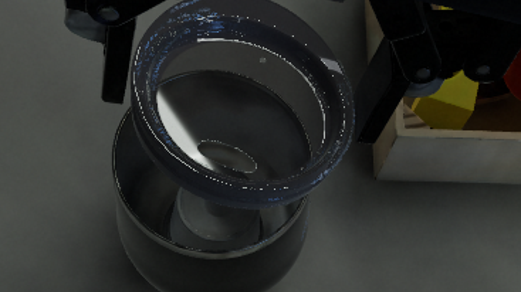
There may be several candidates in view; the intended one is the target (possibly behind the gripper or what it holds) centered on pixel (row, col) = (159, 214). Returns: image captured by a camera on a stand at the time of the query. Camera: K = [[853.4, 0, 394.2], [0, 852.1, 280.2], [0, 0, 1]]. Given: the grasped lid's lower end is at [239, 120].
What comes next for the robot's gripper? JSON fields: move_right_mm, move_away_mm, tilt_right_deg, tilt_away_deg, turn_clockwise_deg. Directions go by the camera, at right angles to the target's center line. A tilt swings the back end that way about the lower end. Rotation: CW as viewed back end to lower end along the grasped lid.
{"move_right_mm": -8.5, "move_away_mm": 1.2, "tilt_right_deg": -10, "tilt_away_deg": -12, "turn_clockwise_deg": 0}
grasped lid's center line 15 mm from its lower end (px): [248, 95]
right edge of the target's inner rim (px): [310, 165]
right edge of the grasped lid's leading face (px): [339, 138]
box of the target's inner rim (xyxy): [116, 73, 309, 250]
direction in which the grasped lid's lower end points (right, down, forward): [-0.36, 0.42, 0.83]
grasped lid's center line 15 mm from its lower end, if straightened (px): [240, 101]
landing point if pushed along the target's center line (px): [236, 163]
